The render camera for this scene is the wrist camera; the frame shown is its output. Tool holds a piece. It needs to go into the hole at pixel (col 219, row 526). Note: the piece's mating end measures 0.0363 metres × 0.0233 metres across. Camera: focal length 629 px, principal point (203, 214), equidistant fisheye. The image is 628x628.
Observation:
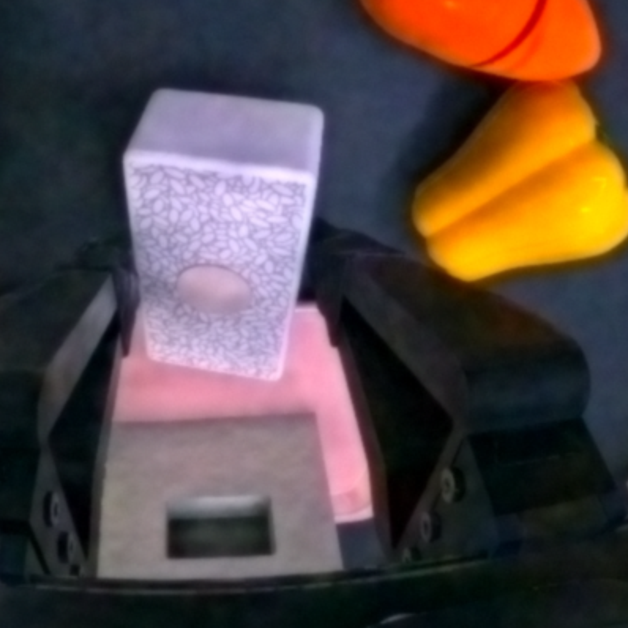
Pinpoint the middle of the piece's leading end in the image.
(221, 337)
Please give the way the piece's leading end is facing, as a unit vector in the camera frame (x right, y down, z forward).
[0.01, 0.71, 0.70]
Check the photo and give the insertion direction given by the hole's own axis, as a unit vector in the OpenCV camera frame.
[0.01, 0.82, 0.57]
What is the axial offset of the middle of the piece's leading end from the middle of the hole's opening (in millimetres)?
76 mm
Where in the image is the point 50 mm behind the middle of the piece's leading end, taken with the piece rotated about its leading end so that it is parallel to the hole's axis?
(222, 180)
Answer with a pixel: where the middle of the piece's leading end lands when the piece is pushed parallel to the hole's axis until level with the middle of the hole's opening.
(219, 481)
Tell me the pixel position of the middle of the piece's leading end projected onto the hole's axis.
(221, 390)
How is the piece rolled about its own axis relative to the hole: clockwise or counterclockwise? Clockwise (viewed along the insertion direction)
clockwise
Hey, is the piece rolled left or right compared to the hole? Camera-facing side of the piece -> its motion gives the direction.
left
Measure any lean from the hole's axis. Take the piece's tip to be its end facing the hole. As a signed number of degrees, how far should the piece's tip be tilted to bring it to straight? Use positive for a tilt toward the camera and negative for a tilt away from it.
+10°
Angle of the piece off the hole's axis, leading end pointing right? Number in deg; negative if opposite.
0
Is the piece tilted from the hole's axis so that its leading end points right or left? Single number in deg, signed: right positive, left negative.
0
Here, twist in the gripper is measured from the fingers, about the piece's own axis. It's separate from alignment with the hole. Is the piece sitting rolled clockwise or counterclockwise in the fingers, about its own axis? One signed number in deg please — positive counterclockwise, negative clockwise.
-13
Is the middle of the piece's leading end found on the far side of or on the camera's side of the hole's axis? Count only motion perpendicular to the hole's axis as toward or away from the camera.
far side
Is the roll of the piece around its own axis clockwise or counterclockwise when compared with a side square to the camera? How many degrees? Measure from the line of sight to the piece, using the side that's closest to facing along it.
clockwise, 10°
